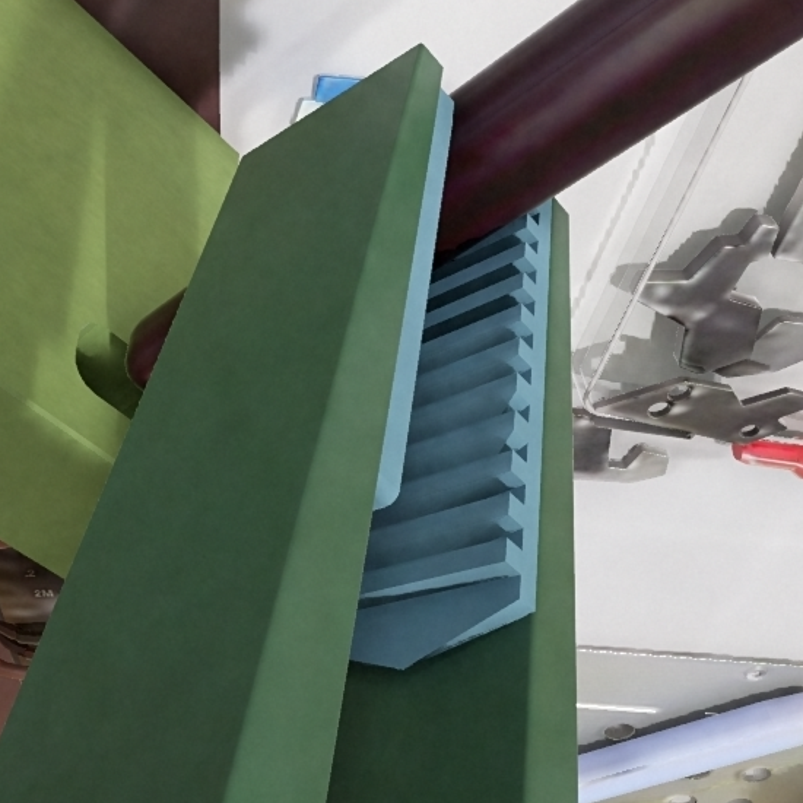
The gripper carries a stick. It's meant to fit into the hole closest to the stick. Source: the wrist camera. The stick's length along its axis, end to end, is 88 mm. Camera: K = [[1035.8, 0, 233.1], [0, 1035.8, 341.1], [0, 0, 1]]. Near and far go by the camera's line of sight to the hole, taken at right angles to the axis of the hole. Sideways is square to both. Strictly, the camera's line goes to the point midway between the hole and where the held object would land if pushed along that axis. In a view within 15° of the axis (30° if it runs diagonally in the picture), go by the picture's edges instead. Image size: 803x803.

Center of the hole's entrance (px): (123, 376)
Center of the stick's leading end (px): (154, 381)
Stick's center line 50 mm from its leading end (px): (514, 135)
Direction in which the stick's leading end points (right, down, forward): [-0.73, 0.49, 0.48]
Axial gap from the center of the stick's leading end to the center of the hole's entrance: 0.6 mm
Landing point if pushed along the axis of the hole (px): (150, 384)

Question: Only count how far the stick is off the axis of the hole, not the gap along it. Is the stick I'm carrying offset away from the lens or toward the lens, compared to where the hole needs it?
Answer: It's offset away from the lens.

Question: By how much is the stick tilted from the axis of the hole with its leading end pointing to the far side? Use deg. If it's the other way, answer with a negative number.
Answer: 1.3

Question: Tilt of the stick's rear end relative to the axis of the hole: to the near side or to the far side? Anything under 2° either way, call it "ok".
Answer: ok

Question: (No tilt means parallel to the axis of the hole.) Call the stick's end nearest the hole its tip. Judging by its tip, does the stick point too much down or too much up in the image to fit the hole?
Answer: up

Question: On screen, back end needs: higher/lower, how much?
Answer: Higher, 2.4°

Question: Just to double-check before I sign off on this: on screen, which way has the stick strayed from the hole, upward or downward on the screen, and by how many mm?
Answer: Downward, 2.7 mm

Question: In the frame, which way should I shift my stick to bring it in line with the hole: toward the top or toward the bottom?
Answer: top
